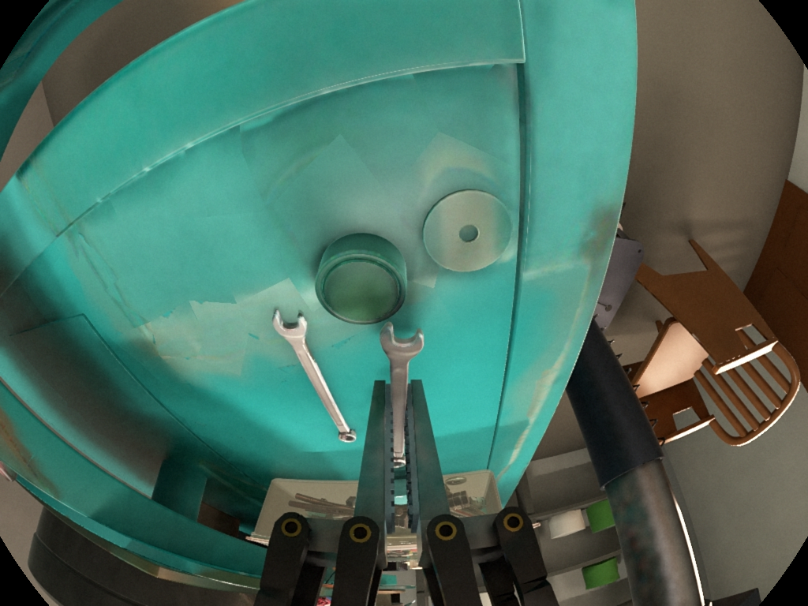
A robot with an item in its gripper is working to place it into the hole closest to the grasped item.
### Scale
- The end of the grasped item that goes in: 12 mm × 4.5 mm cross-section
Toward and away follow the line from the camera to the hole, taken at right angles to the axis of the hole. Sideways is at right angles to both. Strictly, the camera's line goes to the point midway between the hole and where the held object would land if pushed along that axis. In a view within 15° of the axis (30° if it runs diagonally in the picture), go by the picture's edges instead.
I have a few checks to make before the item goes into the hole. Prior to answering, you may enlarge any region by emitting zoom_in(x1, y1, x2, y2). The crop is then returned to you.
zoom_in(340, 410, 440, 510)
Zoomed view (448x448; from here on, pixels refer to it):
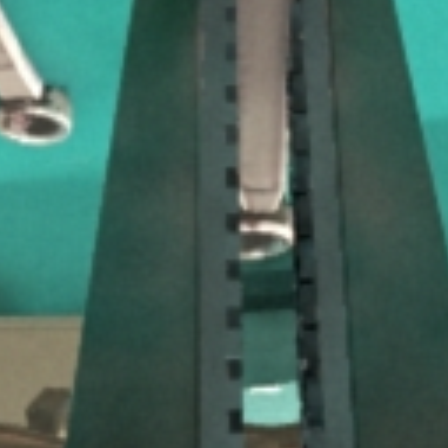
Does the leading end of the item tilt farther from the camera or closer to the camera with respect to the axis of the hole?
Farther
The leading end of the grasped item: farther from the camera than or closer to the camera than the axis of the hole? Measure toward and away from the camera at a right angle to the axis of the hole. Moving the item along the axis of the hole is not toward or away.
Farther
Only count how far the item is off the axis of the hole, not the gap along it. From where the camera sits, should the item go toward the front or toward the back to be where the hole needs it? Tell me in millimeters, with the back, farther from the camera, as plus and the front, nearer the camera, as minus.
-3 mm
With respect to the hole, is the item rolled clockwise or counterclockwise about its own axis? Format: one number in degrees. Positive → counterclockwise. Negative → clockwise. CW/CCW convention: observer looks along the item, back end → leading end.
-1.9
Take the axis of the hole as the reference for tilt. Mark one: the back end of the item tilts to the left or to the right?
right
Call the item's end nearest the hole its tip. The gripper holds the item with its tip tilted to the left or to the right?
The tip is tilted to the left.
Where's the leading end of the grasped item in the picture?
(245, 242)
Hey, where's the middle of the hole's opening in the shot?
(255, 291)
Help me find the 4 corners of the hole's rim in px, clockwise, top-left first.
(205, 273), (304, 267), (306, 308), (205, 314)
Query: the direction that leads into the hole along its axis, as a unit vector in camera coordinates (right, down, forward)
[0.12, 0.76, 0.64]
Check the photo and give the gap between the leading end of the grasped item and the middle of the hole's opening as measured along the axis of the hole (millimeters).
11
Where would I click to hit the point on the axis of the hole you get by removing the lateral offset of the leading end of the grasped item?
(243, 263)
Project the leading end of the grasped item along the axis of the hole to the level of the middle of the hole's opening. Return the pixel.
(257, 271)
